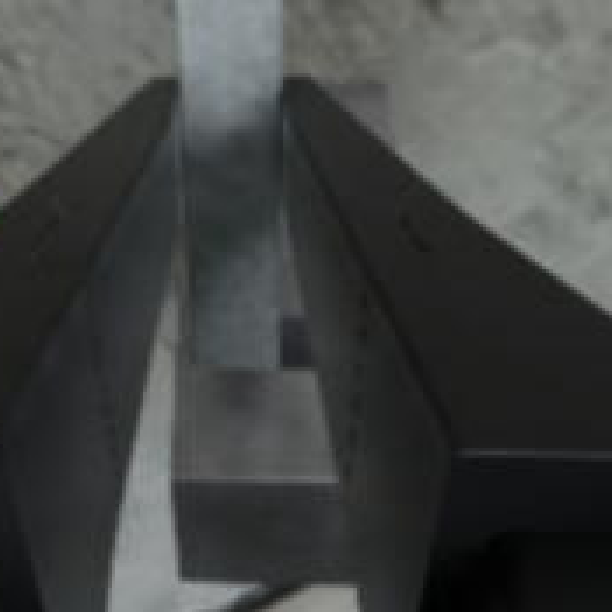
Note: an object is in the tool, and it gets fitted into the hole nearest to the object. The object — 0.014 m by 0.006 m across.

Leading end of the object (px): (236, 356)
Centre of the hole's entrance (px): (267, 341)
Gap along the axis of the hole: 4.6 mm
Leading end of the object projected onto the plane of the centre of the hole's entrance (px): (236, 373)
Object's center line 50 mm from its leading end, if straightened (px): (231, 124)
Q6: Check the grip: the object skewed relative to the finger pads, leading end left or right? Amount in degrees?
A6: 0°
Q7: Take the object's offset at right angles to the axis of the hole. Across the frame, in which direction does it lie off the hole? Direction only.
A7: left
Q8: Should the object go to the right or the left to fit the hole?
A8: It should go to the right.
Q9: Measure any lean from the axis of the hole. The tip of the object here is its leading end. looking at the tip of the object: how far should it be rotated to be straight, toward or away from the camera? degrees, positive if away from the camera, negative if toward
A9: +6°
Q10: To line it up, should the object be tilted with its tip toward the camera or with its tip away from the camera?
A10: Tilt it 6° with its tip away from the camera.
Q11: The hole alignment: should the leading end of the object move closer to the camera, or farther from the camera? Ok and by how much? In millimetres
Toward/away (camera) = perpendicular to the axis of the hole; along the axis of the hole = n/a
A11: Farther, 6.4 mm
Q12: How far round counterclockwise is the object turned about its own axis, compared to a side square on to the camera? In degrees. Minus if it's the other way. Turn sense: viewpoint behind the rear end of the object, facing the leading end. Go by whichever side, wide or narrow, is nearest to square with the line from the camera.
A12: -3
